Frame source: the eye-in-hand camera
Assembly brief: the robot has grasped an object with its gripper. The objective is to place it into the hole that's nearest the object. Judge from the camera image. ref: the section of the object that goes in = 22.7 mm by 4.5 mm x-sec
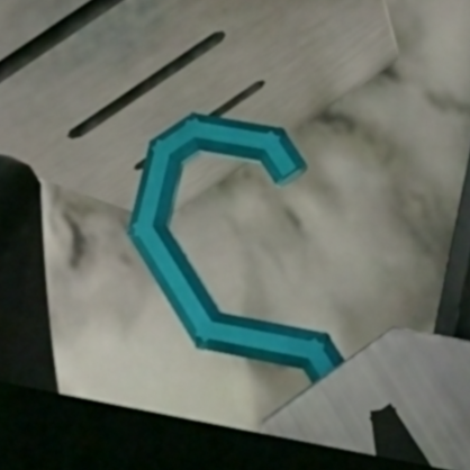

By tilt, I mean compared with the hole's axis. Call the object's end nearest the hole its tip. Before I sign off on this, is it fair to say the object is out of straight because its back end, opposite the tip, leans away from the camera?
No
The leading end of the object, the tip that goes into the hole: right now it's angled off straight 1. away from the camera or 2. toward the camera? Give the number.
1
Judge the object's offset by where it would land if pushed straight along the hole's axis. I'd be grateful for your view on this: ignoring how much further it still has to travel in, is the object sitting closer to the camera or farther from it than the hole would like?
closer
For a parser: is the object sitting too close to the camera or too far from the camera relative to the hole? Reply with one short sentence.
It is too close to the camera.
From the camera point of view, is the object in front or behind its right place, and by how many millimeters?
In front, 1.6 mm
